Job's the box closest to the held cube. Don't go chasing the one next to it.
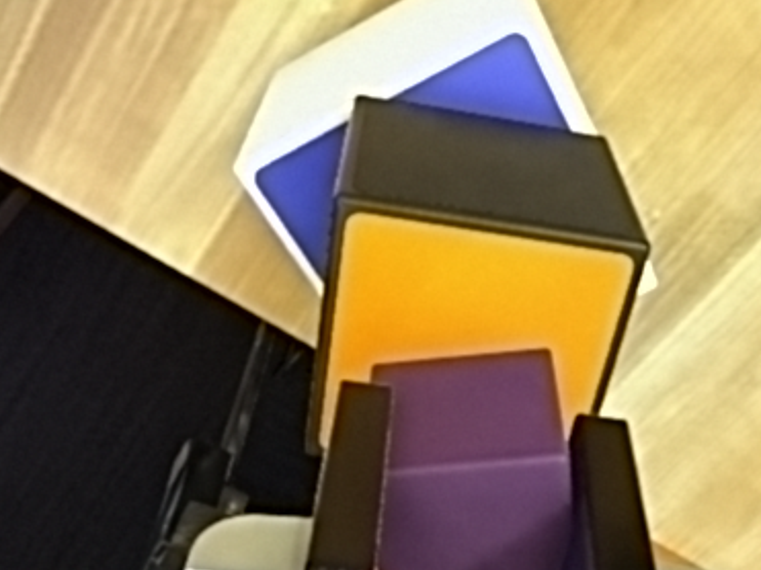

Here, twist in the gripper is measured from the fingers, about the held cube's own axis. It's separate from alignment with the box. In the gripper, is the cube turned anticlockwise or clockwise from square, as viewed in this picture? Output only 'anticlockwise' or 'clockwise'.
anticlockwise

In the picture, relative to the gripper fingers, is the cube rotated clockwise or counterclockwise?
It's rotated counterclockwise.

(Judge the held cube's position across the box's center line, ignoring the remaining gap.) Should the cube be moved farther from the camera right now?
Yes

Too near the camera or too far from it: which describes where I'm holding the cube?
Too near the camera.

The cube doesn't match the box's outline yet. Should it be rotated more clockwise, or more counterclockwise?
It should be rotated more clockwise.

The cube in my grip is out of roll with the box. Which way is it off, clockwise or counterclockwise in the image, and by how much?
Counterclockwise, by 16°.

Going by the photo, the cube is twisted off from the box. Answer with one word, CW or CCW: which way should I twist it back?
CW
